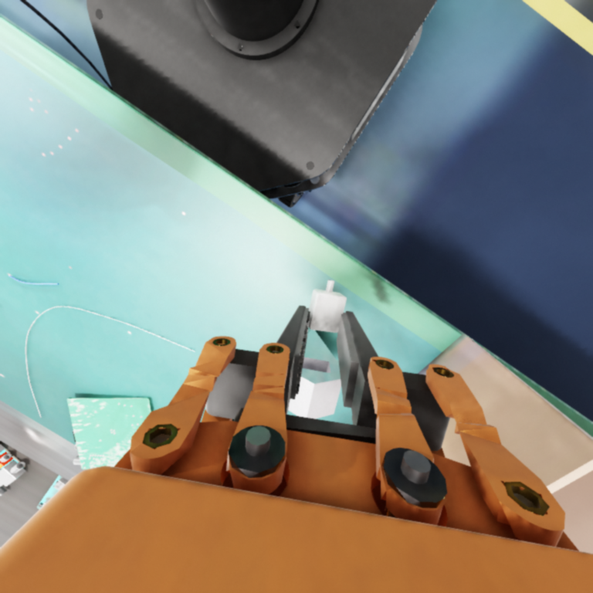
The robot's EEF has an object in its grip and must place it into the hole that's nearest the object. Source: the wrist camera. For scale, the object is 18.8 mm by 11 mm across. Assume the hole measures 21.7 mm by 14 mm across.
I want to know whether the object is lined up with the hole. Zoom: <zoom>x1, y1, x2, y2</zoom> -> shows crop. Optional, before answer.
<zoom>240, 250, 390, 400</zoom>
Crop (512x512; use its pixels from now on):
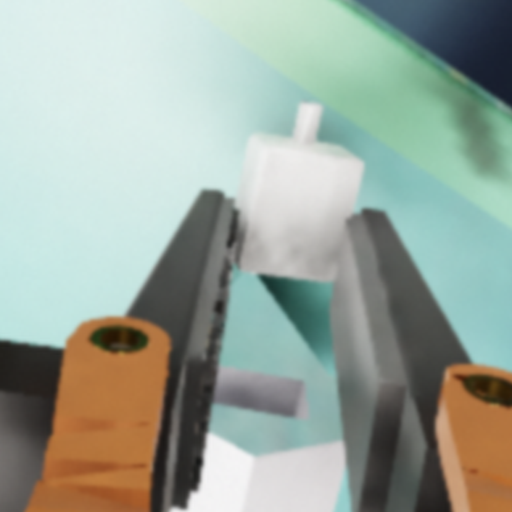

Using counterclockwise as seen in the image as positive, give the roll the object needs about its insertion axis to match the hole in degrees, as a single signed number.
-13

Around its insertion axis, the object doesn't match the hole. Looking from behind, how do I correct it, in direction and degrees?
Clockwise by 13°

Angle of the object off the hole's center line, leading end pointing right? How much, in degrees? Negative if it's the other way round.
-1

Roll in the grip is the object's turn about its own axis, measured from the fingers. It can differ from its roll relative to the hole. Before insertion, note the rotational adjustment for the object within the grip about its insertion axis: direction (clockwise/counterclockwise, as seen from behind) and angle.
Clockwise, 16°

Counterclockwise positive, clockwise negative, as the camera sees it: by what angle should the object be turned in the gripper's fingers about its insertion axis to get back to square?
-16°

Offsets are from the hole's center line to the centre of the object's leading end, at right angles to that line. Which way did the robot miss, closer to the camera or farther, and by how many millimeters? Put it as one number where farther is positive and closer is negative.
-3.0 mm

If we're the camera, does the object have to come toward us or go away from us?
away from us

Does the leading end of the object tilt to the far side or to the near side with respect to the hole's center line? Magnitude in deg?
5° to the near side

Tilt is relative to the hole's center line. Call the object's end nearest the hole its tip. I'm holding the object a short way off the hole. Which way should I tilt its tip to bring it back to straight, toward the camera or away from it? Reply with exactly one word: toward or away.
away

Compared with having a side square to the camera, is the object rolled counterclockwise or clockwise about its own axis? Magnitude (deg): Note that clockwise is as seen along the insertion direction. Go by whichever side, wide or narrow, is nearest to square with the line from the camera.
20° counterclockwise
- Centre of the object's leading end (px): (278, 267)
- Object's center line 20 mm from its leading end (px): (303, 162)
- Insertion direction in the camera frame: [-0.17, 0.94, 0.30]
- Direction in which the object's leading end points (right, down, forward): [-0.20, 0.96, 0.22]
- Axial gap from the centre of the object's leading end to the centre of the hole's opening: 27.6 mm
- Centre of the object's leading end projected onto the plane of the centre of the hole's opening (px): (249, 398)
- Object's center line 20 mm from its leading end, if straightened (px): (301, 164)
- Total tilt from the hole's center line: 5°
